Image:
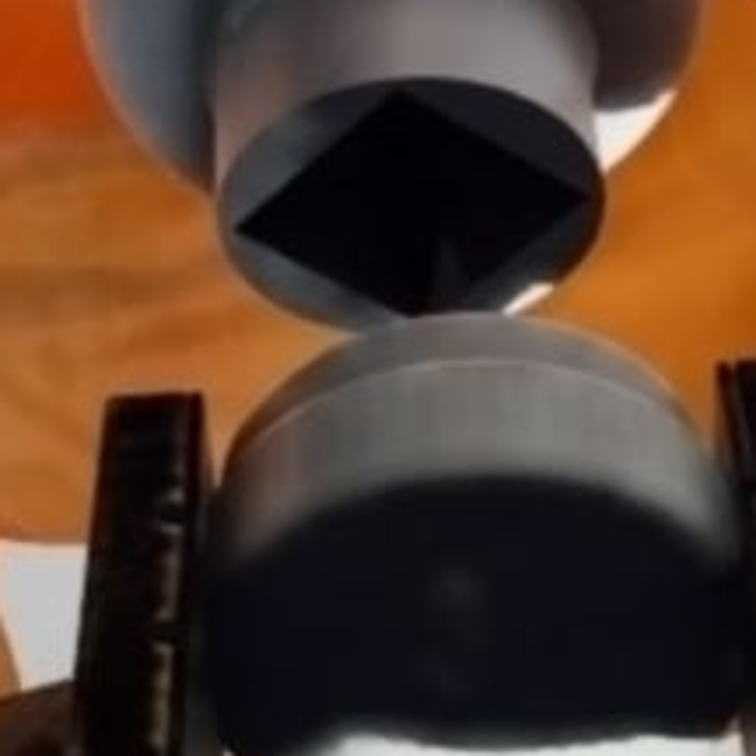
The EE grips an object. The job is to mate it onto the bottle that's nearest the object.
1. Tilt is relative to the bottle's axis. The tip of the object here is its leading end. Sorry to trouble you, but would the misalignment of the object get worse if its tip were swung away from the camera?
Yes
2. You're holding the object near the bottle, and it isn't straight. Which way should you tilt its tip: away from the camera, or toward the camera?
toward
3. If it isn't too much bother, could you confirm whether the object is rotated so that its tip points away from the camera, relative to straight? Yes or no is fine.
Yes
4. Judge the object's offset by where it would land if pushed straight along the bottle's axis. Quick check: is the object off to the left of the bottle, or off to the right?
It's off to the right.
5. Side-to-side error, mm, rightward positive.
2.4 mm
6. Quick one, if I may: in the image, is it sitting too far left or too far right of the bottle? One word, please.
right
